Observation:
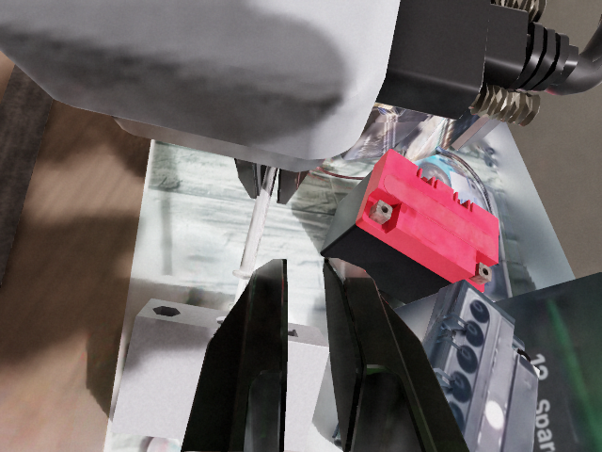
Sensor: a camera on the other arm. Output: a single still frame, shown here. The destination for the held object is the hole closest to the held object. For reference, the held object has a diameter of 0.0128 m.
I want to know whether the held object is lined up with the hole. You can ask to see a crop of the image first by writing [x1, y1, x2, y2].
[160, 240, 320, 400]
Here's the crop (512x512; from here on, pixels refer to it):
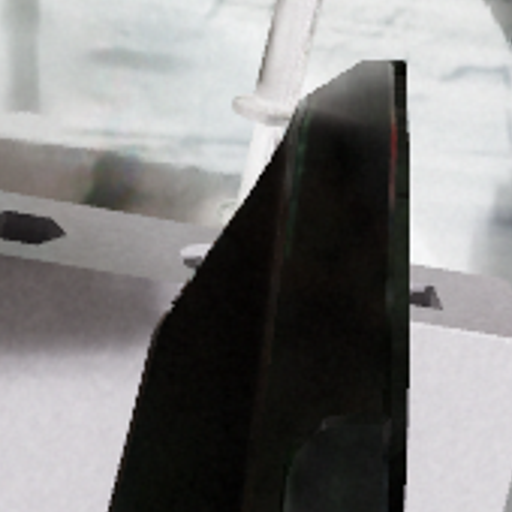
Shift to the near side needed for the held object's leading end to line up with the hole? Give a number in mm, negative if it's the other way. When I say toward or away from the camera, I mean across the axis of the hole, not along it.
-3.3
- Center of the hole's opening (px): (222, 261)
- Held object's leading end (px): (246, 220)
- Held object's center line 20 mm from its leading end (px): (276, 98)
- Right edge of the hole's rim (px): (266, 269)
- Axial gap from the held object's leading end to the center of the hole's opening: 8.4 mm
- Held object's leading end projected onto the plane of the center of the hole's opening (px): (234, 271)
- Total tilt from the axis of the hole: 1 degree
